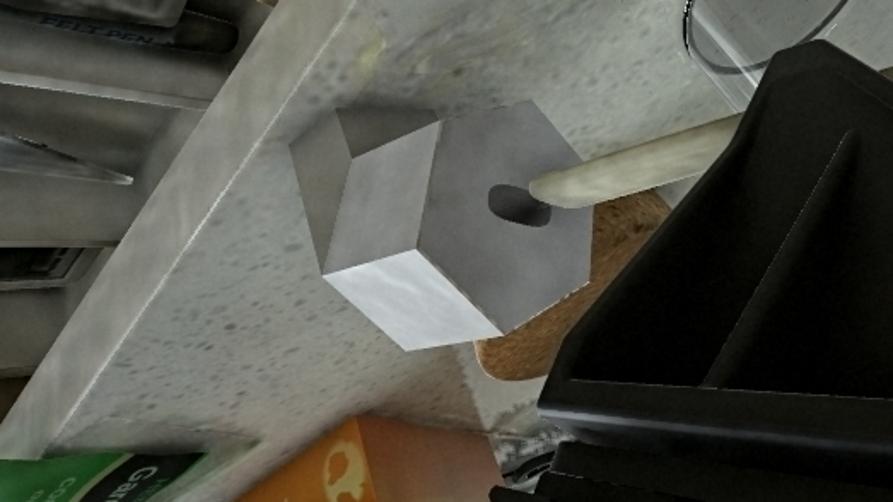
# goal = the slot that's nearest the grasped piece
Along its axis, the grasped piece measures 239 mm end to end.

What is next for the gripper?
It's lined up and straight, so push it straight in.

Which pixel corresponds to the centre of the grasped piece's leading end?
[550, 195]

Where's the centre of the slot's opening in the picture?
[520, 205]

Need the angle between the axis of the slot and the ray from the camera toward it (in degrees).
41.2

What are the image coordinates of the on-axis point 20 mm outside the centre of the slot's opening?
[573, 190]

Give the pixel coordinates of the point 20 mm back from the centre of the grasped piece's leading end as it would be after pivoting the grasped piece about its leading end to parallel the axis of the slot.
[607, 178]

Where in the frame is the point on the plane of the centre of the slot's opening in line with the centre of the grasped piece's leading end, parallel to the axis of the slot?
[519, 204]
